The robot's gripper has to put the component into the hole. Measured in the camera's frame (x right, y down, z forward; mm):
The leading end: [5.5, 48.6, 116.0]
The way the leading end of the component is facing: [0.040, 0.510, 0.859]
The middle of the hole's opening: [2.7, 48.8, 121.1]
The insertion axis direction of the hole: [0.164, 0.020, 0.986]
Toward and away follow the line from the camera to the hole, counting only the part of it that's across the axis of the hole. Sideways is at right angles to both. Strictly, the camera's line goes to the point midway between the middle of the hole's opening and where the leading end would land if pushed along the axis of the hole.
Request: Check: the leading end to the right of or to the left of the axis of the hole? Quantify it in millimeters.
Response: 3 mm right
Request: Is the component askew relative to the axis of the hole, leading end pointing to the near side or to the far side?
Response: far side
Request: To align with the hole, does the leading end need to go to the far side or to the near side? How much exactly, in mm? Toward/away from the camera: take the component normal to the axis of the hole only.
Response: 1 mm to the far side
